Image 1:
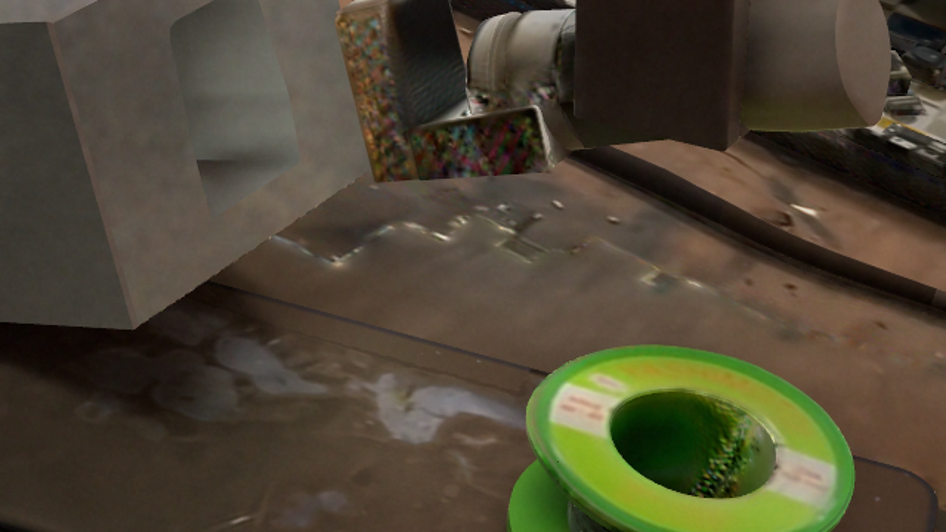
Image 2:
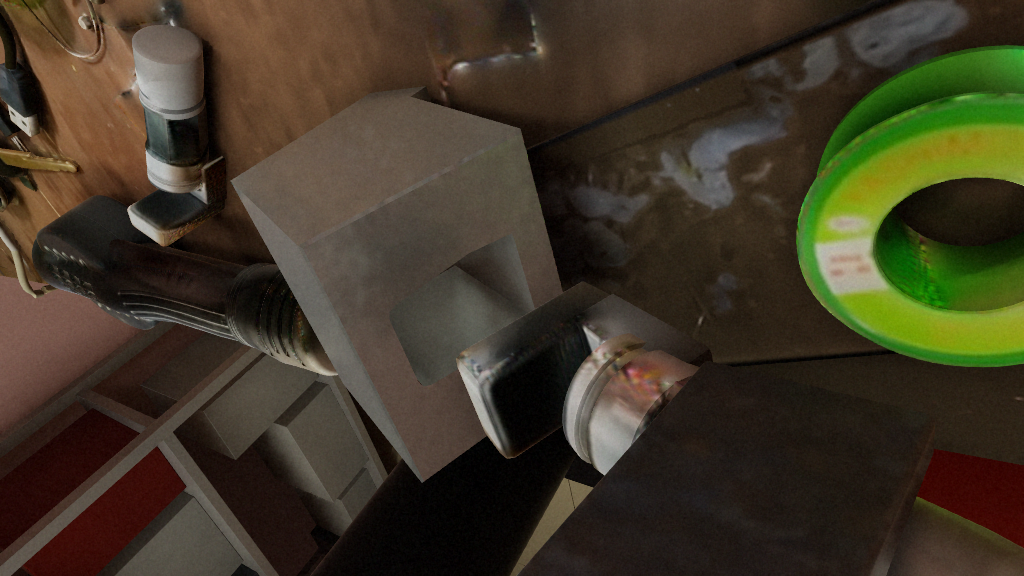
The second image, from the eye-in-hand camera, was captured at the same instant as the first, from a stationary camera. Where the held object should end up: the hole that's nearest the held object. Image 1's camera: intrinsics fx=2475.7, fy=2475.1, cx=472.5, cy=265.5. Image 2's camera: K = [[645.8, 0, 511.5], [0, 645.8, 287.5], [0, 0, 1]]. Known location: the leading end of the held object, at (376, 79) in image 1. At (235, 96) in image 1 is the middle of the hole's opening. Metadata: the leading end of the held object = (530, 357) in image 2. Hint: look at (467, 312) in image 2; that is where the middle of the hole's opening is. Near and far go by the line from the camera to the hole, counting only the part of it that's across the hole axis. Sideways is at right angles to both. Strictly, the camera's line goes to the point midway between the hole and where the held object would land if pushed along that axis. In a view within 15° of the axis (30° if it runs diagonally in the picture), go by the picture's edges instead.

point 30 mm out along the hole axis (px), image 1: (396, 94)
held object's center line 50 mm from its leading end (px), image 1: (687, 46)
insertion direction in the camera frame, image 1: [-0.82, -0.03, 0.57]
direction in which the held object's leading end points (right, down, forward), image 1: [-0.85, 0.05, 0.52]
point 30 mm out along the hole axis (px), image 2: (559, 381)
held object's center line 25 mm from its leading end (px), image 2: (624, 427)
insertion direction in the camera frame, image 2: [-0.56, -0.35, 0.75]
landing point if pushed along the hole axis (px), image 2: (457, 303)
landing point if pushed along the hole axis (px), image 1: (246, 81)
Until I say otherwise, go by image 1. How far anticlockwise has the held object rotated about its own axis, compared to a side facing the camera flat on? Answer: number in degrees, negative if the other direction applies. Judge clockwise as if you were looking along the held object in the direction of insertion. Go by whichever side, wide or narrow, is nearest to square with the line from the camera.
+15.0
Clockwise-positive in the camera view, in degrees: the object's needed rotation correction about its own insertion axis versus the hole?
-1.9°
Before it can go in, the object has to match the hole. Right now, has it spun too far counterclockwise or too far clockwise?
clockwise
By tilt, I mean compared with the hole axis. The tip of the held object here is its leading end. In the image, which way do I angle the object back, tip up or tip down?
Tip up
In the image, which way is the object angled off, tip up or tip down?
Tip down
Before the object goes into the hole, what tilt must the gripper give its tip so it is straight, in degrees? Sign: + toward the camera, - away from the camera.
-3.8°
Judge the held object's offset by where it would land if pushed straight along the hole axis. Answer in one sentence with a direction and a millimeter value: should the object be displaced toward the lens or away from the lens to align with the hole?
It should be displaced 2.5 mm toward the lens.
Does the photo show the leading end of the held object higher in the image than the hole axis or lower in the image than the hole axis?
higher
